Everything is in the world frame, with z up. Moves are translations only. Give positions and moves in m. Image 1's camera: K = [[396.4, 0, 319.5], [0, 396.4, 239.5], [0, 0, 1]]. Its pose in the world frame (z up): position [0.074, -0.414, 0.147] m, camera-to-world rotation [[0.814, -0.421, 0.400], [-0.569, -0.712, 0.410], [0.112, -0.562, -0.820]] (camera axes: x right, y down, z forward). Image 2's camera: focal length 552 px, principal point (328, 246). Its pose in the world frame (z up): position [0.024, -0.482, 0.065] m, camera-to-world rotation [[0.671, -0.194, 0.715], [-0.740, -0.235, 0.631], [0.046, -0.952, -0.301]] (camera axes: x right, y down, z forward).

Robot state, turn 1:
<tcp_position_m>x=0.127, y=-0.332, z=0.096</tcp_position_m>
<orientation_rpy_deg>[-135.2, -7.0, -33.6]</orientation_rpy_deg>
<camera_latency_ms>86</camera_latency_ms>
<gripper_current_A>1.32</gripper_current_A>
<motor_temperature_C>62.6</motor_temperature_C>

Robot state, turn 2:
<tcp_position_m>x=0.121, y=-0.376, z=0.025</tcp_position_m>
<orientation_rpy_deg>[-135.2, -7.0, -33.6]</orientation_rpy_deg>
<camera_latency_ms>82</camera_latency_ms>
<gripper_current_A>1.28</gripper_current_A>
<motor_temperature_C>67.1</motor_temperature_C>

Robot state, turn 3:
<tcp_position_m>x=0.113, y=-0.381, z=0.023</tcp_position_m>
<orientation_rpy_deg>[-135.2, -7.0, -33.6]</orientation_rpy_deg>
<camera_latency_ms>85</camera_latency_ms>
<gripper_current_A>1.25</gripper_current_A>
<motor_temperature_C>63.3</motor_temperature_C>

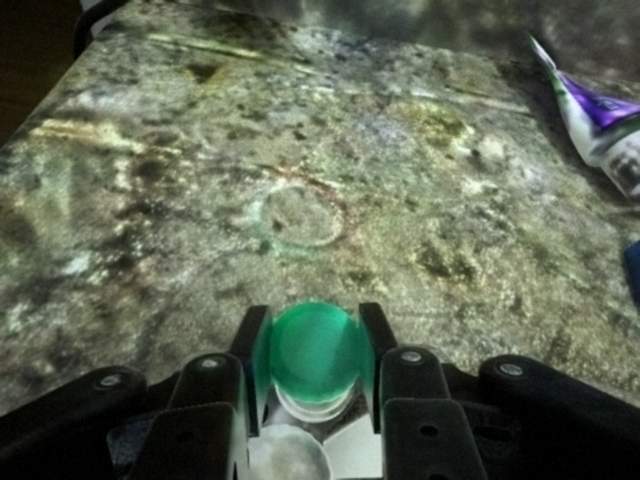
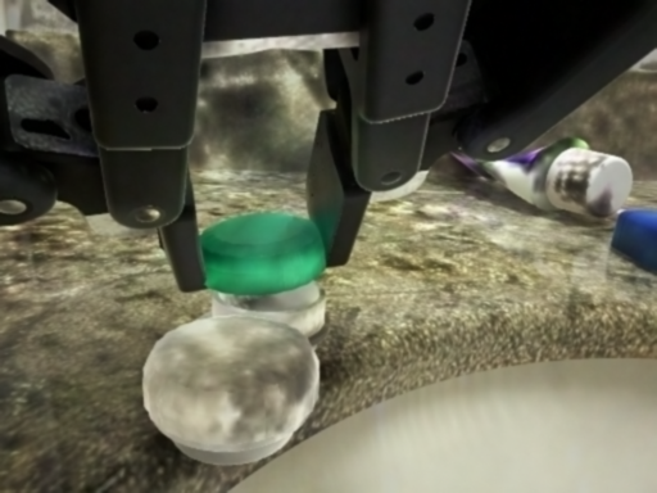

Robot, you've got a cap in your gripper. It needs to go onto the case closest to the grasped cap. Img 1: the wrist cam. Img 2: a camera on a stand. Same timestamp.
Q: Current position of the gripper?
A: x=0.113, y=-0.381, z=0.023
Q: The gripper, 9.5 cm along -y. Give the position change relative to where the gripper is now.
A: x=0.000, y=-0.095, z=0.000
